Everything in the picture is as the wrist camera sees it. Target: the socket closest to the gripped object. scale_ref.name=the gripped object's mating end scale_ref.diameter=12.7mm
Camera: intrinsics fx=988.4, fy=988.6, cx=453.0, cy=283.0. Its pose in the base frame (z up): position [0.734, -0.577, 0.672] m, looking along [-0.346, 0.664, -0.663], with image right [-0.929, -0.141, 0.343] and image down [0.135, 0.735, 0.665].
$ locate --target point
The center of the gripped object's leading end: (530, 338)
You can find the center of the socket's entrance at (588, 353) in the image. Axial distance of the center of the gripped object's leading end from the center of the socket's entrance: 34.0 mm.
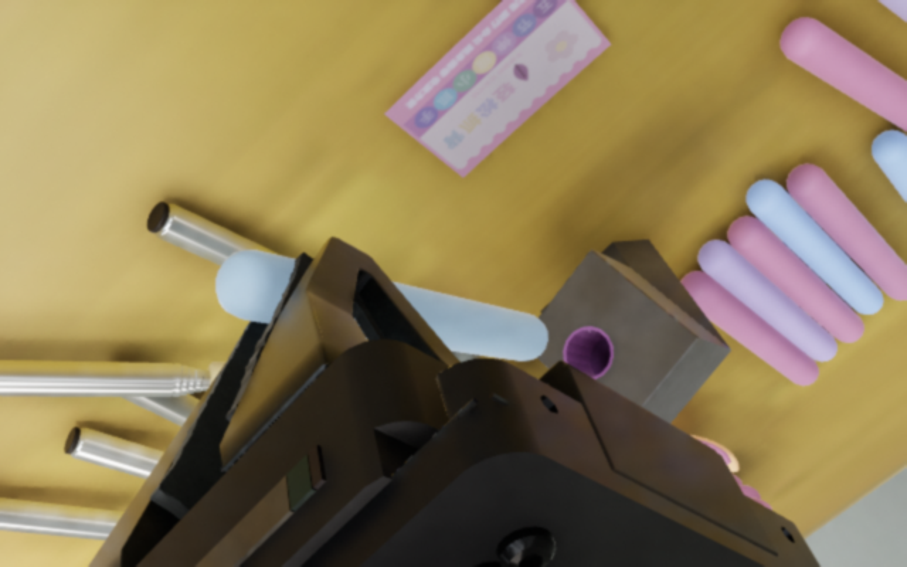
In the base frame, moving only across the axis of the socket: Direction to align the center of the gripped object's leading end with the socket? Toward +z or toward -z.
+z
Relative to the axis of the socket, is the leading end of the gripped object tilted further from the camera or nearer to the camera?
Nearer
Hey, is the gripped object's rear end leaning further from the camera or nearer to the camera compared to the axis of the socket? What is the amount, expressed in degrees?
Further, 3 degrees
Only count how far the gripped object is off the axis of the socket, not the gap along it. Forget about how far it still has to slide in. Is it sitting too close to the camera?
No
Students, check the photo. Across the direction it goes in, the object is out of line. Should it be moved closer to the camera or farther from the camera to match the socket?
Closer
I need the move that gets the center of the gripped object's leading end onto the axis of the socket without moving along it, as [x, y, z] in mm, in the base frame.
[-1.3, -0.7, 1.9]
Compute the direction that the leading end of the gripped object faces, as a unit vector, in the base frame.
[-0.78, 0.57, -0.26]
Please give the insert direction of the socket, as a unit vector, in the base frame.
[-0.74, 0.61, -0.28]
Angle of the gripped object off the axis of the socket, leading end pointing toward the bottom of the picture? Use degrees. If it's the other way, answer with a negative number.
-2
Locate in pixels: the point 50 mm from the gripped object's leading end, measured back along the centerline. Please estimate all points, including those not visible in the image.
(420, 317)
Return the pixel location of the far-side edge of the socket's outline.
(566, 347)
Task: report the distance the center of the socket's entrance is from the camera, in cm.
29.5 cm
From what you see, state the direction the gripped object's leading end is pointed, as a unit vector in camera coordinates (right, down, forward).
[0.56, 0.14, 0.82]
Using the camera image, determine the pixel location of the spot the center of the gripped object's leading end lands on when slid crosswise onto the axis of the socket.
(538, 340)
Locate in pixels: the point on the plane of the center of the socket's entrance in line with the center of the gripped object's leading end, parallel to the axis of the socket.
(580, 351)
